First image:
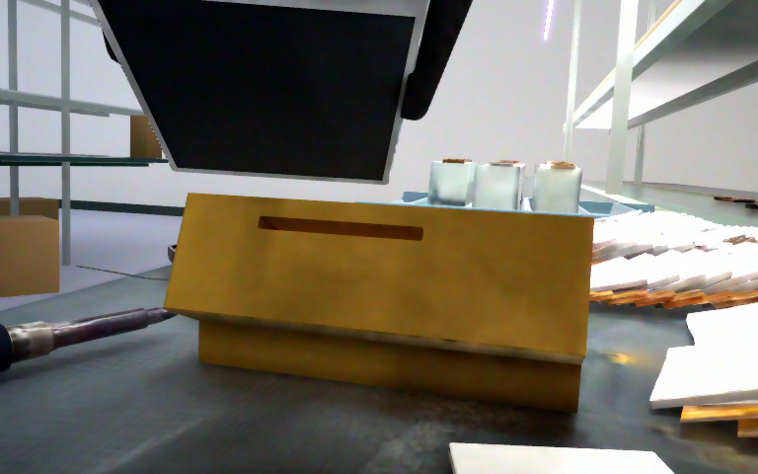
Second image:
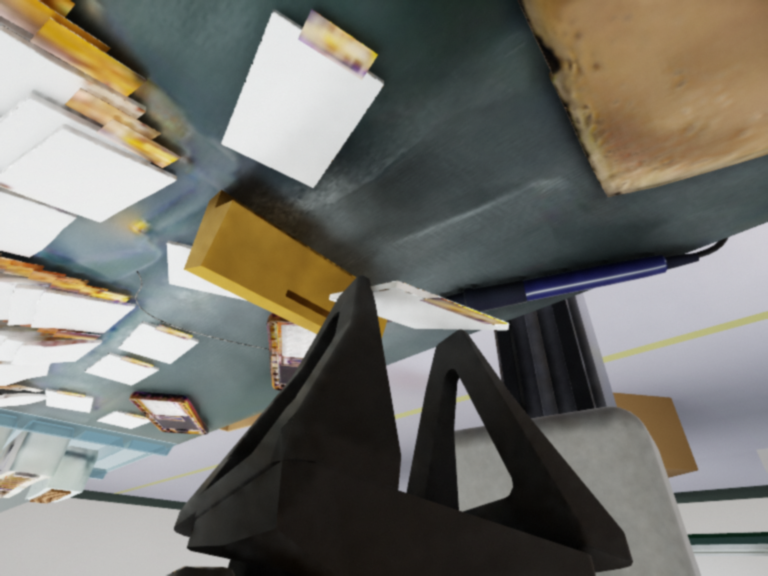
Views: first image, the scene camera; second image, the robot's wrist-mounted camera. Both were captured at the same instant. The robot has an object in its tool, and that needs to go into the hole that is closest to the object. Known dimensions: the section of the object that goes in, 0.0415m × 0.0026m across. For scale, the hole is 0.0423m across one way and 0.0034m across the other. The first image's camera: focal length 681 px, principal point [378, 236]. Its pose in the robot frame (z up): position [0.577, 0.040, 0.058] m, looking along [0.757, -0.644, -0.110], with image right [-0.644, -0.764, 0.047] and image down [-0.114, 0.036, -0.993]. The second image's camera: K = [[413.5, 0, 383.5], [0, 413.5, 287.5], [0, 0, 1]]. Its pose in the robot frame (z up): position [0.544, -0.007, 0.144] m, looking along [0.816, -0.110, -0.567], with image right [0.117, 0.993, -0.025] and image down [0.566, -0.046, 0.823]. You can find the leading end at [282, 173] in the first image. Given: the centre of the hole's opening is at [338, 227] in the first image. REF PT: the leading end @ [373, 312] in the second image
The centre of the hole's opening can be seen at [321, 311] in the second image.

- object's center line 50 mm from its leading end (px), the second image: [442, 310]
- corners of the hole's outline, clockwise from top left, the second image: [287, 289], [353, 325], [351, 331], [285, 296]

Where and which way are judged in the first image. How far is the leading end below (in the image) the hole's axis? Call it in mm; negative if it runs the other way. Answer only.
0

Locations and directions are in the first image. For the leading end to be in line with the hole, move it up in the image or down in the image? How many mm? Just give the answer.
0 mm
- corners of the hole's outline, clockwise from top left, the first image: [259, 215], [424, 227], [422, 240], [257, 228]

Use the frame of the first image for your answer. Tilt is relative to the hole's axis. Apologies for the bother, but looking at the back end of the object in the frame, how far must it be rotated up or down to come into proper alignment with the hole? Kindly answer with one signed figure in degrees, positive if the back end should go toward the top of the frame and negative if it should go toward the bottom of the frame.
-4°

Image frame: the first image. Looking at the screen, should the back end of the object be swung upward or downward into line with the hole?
downward

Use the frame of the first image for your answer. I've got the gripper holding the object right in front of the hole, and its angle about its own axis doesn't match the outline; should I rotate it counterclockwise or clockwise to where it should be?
Rotate it 6° clockwise.

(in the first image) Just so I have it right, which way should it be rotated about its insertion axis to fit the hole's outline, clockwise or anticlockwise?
Clockwise
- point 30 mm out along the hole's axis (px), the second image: [362, 311]

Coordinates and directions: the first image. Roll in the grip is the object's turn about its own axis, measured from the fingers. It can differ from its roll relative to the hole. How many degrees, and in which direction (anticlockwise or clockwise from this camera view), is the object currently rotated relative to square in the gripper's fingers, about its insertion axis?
8°, anticlockwise

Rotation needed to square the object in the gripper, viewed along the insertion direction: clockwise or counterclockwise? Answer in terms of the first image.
Clockwise
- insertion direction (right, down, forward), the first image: [0.23, 0.27, 0.94]
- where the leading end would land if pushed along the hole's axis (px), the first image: [337, 227]
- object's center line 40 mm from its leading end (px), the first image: [262, 50]
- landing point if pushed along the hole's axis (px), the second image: [322, 312]
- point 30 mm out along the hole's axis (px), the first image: [295, 186]

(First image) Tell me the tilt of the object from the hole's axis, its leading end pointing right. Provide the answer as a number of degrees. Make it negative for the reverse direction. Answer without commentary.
-17

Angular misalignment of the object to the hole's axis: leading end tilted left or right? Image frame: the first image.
left

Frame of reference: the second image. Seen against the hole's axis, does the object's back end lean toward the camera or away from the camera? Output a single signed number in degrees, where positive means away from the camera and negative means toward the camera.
-18
